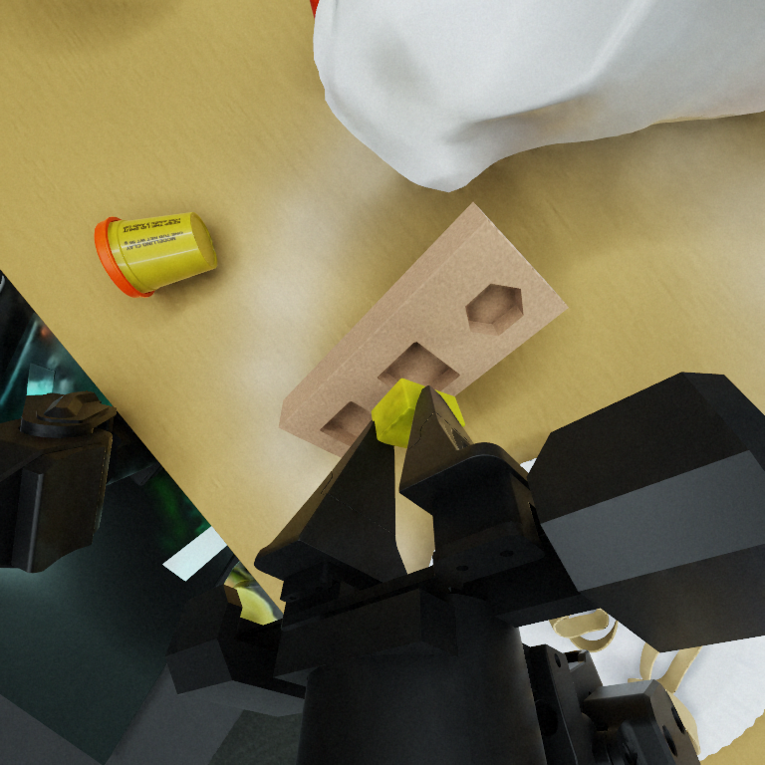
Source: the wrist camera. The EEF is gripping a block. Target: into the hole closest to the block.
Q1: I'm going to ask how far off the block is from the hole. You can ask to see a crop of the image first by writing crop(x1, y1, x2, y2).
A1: crop(320, 290, 510, 480)
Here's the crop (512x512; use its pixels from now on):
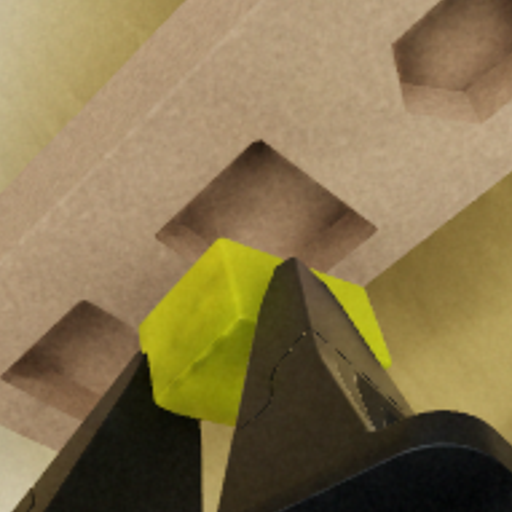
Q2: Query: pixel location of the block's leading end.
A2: (249, 305)
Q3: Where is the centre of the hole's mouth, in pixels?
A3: (266, 232)
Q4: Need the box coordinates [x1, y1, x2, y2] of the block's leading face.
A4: [133, 232, 367, 366]
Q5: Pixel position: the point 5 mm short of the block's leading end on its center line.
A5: (254, 327)
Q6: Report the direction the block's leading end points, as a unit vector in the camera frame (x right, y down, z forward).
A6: [-0.11, -0.75, 0.65]
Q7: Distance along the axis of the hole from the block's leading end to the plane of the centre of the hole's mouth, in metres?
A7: 0.0188 m
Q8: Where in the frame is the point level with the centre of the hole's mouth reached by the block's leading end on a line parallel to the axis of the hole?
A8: (236, 237)
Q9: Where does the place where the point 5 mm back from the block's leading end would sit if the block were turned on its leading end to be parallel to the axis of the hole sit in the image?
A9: (253, 324)
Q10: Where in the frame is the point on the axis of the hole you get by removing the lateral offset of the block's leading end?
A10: (281, 299)
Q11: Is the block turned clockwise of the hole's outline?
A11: No.
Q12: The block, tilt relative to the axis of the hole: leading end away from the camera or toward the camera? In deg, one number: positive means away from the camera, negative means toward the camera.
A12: -9
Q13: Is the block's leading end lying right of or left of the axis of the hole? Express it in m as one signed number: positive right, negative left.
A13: -0.0057
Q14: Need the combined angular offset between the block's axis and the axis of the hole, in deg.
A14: 9°
